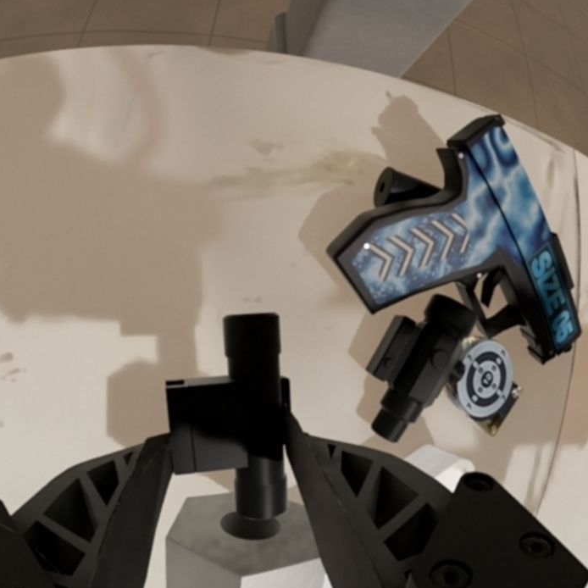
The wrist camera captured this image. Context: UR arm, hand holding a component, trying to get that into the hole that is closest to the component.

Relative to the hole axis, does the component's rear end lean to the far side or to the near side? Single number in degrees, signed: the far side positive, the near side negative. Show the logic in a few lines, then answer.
If it were straight, the component would be seen about 62° from end-on
It's seen about 62° from end-on
Its rear end leans 62 - 62 = 0°
Answer: 0
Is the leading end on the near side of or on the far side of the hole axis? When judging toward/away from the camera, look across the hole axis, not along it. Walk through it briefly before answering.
Leading end at (262, 509), hole at (250, 524)
Gap along the axis ≈ 9.2 mm
Pushed straight in, it lands at (259, 532)
Its miss has a component of 6.9 px to the near side
Scale that way ≈ 1.45 px/mm
Offset = 6.9 / 1.45 = 4.8 mm
Answer: Near side
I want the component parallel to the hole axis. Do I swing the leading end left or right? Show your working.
Leading end at (262, 509)
50 mm back along its center line: (253, 359)
If it were straight, that would be at (276, 360)
The difference has a component of 23.1 px left
At about 3.31 px/mm, that's 23.1 / 3.31 = 7.0 mm
Its rear end leans asin(7.0 / 50) = 8° that way, so its leading end points right
Answer: Left
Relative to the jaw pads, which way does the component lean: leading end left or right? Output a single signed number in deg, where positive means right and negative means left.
1
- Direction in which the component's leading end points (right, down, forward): [0.06, 1.00, 0.04]
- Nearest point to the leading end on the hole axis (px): (252, 501)
